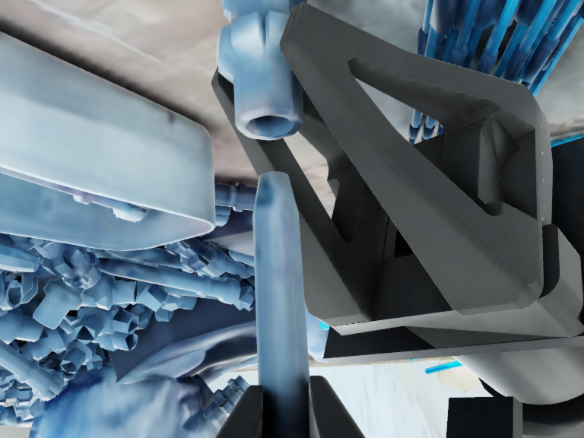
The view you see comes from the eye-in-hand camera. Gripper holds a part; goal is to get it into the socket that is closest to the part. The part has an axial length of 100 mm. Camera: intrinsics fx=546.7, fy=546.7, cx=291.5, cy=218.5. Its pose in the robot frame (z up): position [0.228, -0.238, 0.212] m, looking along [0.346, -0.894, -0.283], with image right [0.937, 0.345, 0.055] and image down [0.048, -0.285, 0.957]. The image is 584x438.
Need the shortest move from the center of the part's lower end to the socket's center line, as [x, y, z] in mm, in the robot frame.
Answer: [-2.6, 6.5, 0.0]
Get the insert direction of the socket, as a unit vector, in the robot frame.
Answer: [0.00, 0.00, -1.00]
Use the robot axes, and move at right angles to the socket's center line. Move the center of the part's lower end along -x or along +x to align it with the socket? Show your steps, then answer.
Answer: Move right ≈ -0.3 mm, along [0.94, 0.33, 0.00]
Move farther from the camera ≈ -7.0 mm, along [0.33, -0.94, 0.00]
x: -0.3 × 0.94 + -7.0 × 0.33 = -2.6 mm
Answer: -x
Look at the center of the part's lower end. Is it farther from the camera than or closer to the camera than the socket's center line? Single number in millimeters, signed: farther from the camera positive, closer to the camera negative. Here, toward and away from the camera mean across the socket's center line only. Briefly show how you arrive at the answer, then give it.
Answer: Leading end at (273, 176), socket at (269, 126)
Gap along the axis ≈ 9.3 mm
Pushed straight in, it lands at (271, 139)
Its miss has a component of 13.4 px farther from the camera
Scale that way ≈ 1.91 px/mm
Offset = 13.4 / 1.91 = 7.0 mm
Answer: +7.0
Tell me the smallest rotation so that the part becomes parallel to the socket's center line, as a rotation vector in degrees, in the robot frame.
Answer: [0, 0, 0]
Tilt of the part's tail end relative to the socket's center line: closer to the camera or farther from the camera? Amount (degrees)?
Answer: 0°
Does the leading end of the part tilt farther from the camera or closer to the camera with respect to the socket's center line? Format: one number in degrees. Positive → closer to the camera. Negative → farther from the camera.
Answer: 0
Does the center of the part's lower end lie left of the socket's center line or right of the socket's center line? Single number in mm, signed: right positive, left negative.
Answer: +0.3
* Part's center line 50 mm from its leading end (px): (285, 405)
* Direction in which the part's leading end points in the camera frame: [-0.06, -0.96, 0.28]
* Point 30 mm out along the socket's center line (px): (276, 258)
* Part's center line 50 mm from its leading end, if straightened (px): (284, 405)
